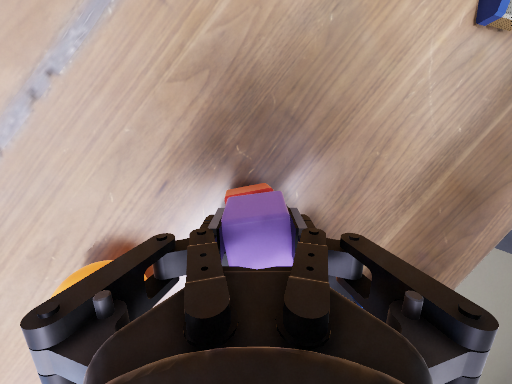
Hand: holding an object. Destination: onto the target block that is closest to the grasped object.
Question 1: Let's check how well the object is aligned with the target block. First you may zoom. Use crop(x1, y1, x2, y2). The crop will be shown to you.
crop(210, 130, 340, 260)
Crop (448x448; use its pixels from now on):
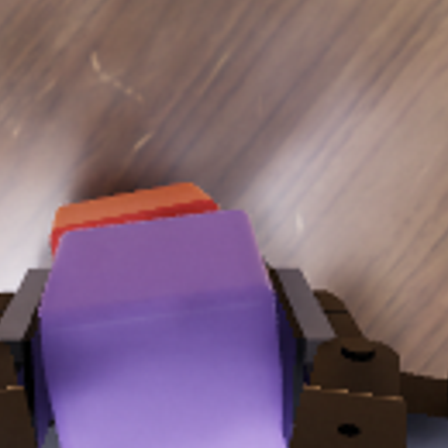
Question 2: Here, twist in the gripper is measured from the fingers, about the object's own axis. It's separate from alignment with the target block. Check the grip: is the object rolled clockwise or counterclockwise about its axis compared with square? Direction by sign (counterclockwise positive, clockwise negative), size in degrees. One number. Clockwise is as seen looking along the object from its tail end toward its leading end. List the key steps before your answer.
Across its leading end, its midline runs from [76, 311] to [255, 289]
Square in the fingers, that would run from [75, 301] to [255, 300]
So it's rolled about 8° counterclockwise
Answer: 8
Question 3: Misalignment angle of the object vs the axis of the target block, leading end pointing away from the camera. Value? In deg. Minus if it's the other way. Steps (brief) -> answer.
Leading end at [165, 300]
30 mm back along its center line: [167, 373]
If it were straight, that would be at [181, 341]
The difference has a component of 26.6 px away from the camera
At about 5.07 px/mm, that's 26.6 / 5.07 = 5.2 mm
Its tail end leans asin(5.2 / 30) = 10° that way, so its leading end points towards the camera
Answer: -10
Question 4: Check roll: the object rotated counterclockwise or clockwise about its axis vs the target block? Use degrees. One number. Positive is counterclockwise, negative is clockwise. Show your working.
Across its leading end, its midline runs from [76, 311] to [255, 289]
Matched to the target block, that would run from [77, 315] to [255, 286]
So it's rolled about 2° clockwise
Answer: -2
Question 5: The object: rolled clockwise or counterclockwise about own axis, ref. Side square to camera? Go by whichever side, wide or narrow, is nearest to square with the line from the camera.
Counterclockwise
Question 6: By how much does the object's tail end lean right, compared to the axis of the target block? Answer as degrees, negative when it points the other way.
-9
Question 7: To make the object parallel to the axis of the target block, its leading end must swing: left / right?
Left
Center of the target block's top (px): [148, 297]
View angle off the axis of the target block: 15°
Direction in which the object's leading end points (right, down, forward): [0.00, -0.35, 0.94]
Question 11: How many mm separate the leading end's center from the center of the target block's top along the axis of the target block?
Unclear from this far: about 7 to 26 mm. A closer look would settle it.
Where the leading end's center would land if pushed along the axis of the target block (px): [161, 288]
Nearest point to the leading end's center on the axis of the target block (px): [152, 309]
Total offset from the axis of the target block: 3.6 mm
